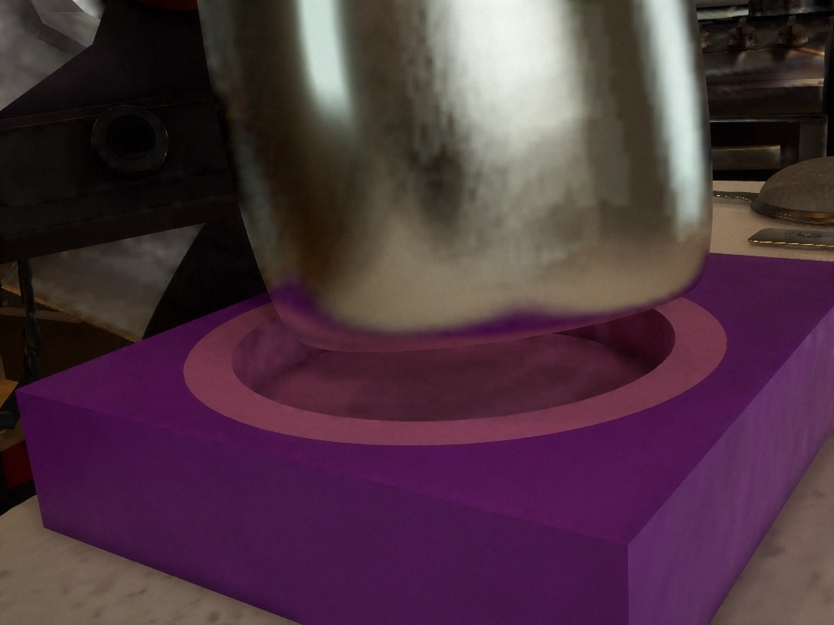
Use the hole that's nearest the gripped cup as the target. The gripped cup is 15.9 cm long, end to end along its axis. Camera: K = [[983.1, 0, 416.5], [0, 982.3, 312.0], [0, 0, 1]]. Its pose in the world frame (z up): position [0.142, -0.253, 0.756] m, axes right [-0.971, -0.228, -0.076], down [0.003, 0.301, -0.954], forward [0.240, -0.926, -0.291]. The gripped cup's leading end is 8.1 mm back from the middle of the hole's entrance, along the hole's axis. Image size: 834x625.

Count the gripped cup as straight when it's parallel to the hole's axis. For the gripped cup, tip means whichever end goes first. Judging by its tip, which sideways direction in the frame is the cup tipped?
Right

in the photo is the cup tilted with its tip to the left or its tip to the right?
right
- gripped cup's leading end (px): (493, 306)

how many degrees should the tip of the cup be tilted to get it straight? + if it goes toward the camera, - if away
-8°

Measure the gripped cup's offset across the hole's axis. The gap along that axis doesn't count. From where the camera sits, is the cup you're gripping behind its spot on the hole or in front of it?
In front

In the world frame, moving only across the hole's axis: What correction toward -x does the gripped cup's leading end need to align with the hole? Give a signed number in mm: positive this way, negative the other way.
-10.4

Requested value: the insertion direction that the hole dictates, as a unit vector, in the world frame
[0.00, 0.00, -1.00]
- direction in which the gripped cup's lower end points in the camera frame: [0.15, 0.98, 0.15]

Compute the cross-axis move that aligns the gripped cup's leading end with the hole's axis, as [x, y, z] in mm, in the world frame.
[10.4, -6.7, 0.0]
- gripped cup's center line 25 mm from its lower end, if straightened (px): (486, 175)

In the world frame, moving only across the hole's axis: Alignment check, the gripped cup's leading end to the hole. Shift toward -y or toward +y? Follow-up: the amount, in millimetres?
-y, 6.7 mm
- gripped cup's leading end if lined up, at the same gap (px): (447, 296)
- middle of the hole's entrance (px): (449, 335)
